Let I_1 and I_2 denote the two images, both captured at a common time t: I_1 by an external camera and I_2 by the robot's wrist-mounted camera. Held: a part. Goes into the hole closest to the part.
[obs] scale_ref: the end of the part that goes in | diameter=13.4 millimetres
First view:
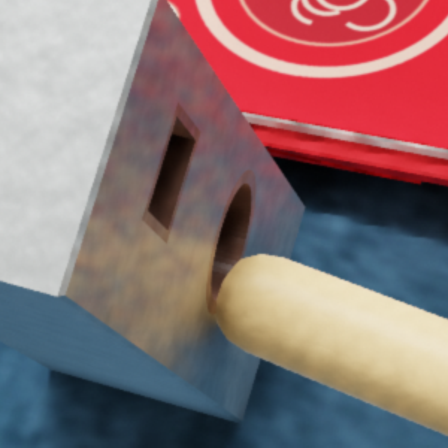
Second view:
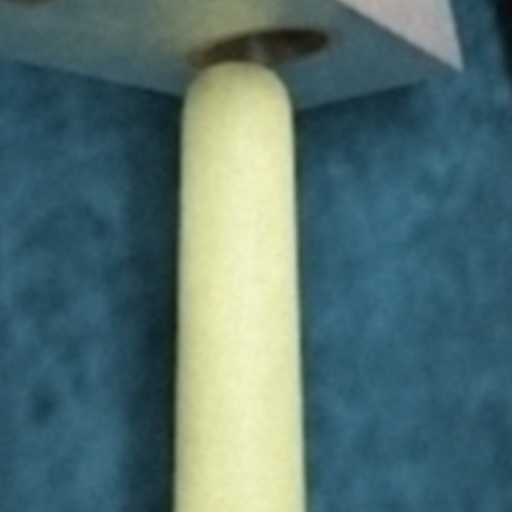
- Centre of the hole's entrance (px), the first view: (231, 241)
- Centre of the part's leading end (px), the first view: (223, 288)
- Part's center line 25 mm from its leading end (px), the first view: (399, 358)
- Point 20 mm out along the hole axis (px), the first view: (379, 281)
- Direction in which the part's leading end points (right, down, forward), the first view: [-0.90, -0.33, 0.29]
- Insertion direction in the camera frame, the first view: [-0.95, -0.24, 0.21]
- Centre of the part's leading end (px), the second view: (236, 65)
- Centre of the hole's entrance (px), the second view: (264, 49)
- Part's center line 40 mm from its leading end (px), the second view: (239, 414)
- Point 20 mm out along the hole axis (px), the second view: (290, 221)
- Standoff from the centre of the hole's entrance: 0.1 mm
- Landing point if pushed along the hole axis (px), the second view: (236, 64)
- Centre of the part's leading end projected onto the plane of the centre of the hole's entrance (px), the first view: (223, 288)
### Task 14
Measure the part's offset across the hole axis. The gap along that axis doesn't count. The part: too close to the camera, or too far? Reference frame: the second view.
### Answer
Too far
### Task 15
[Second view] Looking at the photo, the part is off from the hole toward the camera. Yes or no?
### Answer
No
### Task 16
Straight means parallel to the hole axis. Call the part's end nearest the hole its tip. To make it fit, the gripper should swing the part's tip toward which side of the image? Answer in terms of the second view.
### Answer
Left
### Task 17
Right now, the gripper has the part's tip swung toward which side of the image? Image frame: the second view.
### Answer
Right
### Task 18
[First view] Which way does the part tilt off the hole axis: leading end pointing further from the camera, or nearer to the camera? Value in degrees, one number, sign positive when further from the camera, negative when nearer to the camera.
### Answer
4
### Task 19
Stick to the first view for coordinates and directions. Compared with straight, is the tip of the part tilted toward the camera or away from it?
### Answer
The tip is tilted 4° away from the camera.
